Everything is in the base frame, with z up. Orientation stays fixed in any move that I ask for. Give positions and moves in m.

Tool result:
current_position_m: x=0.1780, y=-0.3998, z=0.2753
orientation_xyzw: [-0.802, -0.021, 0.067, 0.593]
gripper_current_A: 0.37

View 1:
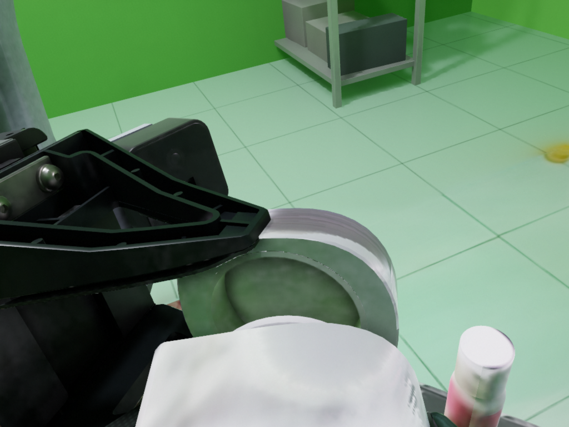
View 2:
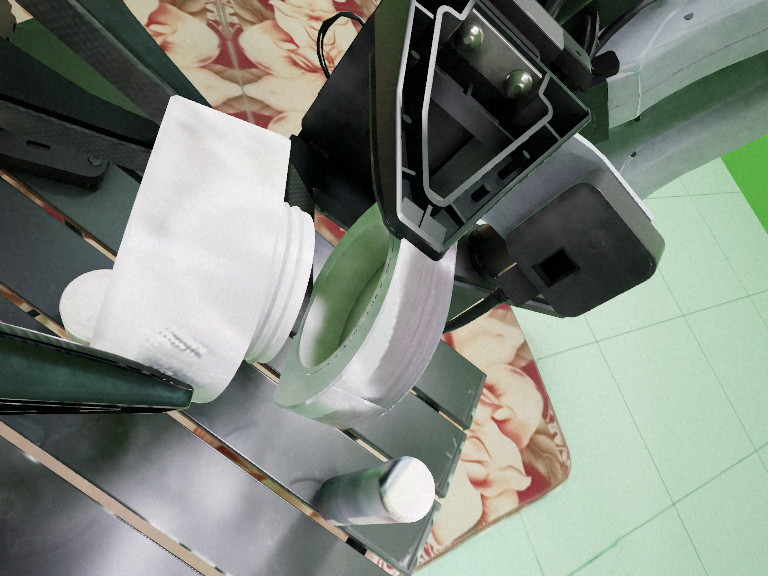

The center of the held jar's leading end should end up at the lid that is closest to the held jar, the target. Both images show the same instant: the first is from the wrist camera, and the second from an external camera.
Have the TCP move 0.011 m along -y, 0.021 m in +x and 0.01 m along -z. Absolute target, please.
x=0.1990, y=-0.4108, z=0.2653
